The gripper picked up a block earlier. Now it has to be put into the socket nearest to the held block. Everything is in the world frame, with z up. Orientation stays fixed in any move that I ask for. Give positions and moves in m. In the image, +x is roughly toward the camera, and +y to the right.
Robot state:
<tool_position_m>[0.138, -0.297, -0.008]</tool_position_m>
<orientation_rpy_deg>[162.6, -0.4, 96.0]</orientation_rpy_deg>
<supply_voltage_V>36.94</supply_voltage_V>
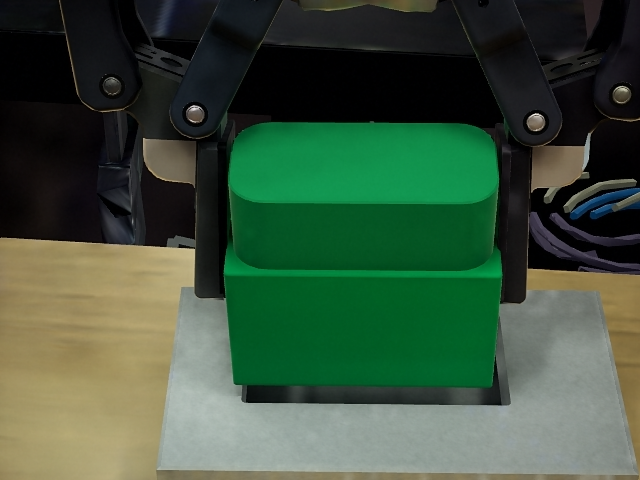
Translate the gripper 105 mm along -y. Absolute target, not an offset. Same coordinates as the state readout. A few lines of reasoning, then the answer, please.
Now at [0.138, -0.297, -0.008]
Move by [0.000, -0.105, 0.000]
x: 0.138 + 0.000 = 0.138
y: -0.297 - 0.105 = -0.402
z: -0.008 + 0.000 = -0.008
Answer: [0.138, -0.402, -0.008]
